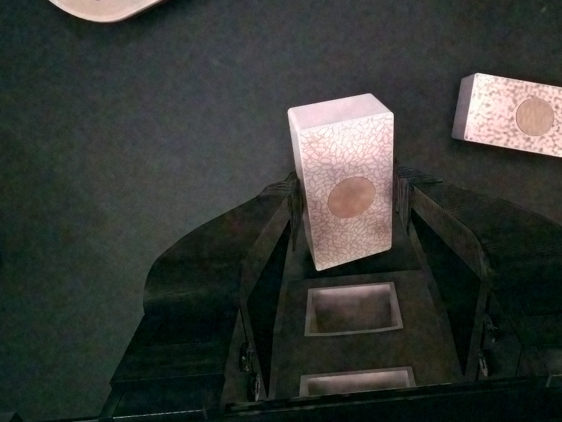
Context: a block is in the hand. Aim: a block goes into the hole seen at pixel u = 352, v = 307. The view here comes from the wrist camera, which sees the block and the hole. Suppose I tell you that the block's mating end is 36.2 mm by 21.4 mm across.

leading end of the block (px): (347, 243)
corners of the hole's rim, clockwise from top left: (312, 290), (389, 284), (398, 327), (309, 334)
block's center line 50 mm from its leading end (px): (341, 154)
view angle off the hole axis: 41°
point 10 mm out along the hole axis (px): (350, 290)
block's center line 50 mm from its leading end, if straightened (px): (338, 147)
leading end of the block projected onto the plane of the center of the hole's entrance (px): (351, 281)
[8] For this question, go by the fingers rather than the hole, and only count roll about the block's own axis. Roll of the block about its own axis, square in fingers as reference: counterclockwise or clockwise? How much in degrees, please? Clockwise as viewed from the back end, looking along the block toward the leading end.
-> counterclockwise, 15°
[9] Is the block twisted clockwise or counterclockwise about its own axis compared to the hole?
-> counterclockwise
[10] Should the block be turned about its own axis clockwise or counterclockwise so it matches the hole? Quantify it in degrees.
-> clockwise, 16°
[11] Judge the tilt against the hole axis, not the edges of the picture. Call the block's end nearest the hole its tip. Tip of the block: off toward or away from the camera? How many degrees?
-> Away, 7°
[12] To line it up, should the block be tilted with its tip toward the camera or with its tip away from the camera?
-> Tilt it 7° with its tip toward the camera.
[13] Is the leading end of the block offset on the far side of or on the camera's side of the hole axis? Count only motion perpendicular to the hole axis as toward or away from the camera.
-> far side
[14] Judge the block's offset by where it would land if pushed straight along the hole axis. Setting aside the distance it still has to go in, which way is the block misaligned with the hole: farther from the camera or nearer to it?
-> Farther
